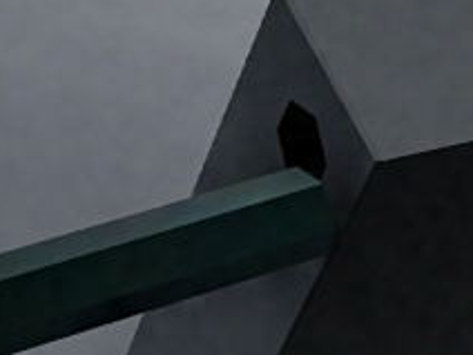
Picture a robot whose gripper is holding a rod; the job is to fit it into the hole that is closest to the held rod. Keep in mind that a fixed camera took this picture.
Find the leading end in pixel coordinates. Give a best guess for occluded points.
x=310, y=211

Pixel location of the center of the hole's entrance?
x=301, y=147

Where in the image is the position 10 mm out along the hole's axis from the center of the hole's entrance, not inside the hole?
x=201, y=168

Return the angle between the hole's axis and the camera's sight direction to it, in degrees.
62

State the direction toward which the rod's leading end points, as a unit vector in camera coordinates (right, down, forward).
[0.85, -0.30, 0.44]

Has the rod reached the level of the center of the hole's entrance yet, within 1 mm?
No

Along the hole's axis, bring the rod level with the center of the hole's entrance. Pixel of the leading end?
x=339, y=204

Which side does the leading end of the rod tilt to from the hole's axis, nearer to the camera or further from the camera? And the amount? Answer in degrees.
0 degrees

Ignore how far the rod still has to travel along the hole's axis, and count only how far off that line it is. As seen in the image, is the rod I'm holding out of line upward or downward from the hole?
downward

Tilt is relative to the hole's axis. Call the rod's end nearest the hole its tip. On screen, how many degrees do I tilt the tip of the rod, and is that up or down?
3°, down

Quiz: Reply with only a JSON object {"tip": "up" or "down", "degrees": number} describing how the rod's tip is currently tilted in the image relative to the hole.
{"tip": "up", "degrees": 3}

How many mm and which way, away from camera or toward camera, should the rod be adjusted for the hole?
4.5 mm away from the camera.

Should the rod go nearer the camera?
No
